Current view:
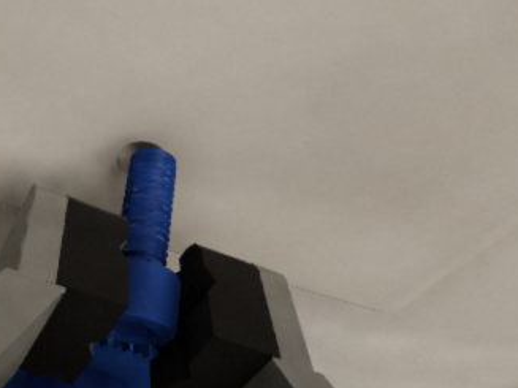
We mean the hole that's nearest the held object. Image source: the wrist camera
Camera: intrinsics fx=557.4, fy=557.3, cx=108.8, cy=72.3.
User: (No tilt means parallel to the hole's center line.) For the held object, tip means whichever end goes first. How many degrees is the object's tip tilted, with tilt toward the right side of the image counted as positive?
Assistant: 9°
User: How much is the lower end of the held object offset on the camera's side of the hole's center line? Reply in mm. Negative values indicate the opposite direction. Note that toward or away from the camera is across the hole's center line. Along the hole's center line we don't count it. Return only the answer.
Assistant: 3.3
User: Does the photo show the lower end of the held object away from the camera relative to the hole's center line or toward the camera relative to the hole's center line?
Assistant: Toward
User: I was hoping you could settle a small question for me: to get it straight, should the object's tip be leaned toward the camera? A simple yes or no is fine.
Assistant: No
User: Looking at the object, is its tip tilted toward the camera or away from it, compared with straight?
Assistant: toward
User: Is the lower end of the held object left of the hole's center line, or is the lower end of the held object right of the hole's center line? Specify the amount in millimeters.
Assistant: Right, 2.2 mm
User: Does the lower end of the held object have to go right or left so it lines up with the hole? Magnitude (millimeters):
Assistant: Left, 2.2 mm
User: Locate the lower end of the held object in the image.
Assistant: (153,161)
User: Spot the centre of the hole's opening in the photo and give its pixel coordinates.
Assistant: (141,160)
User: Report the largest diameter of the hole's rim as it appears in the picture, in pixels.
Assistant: 49 px
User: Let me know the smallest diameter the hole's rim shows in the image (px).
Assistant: 35 px
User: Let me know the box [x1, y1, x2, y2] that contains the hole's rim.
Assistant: [116, 142, 165, 177]
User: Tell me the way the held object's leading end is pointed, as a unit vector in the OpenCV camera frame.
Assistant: [0.17, -0.74, 0.65]
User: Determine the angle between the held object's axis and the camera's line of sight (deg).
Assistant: 57°
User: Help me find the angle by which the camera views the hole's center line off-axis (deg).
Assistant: 45°
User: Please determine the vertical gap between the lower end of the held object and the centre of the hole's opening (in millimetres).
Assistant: 3.7 mm
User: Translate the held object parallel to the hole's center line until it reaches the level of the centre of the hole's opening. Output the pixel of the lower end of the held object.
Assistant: (152,146)
